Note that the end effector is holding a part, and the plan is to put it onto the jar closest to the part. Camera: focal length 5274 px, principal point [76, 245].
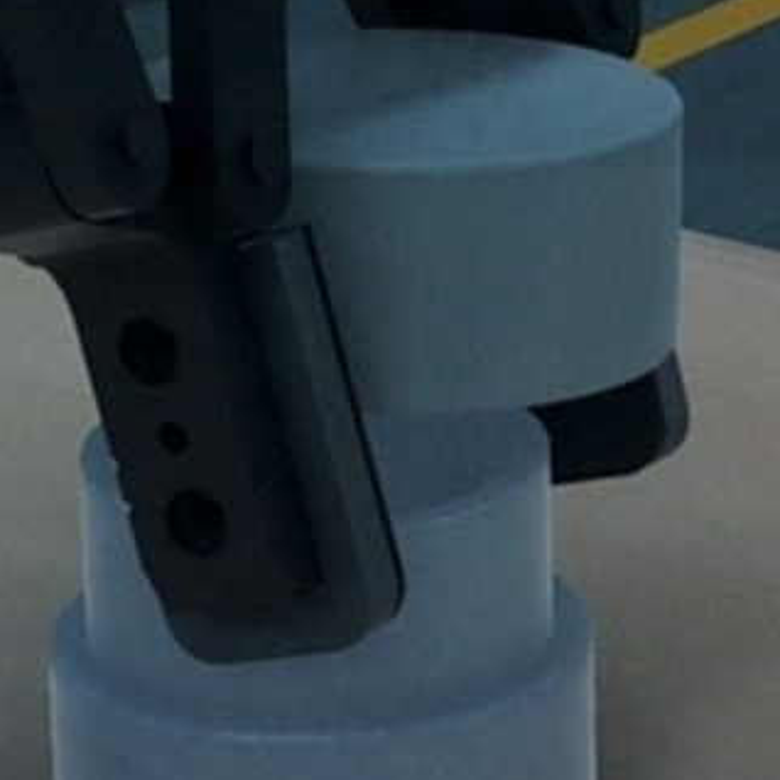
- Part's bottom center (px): [393, 330]
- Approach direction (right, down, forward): [0.05, 0.94, 0.33]
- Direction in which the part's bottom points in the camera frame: [0.01, 0.96, 0.27]
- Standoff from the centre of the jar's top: 8.7 mm
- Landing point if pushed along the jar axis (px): [395, 416]
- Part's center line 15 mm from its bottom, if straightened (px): [389, 179]

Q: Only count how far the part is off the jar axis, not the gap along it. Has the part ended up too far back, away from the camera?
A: Yes

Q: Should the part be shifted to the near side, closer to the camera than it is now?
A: Yes

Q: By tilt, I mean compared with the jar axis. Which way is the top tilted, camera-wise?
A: Away from the camera.

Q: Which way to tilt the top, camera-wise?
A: Toward the camera.

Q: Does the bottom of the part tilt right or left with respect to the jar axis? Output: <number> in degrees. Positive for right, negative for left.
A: -2

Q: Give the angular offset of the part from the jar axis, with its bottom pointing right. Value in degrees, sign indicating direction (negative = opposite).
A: -2

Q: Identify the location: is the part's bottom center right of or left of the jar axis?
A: Right
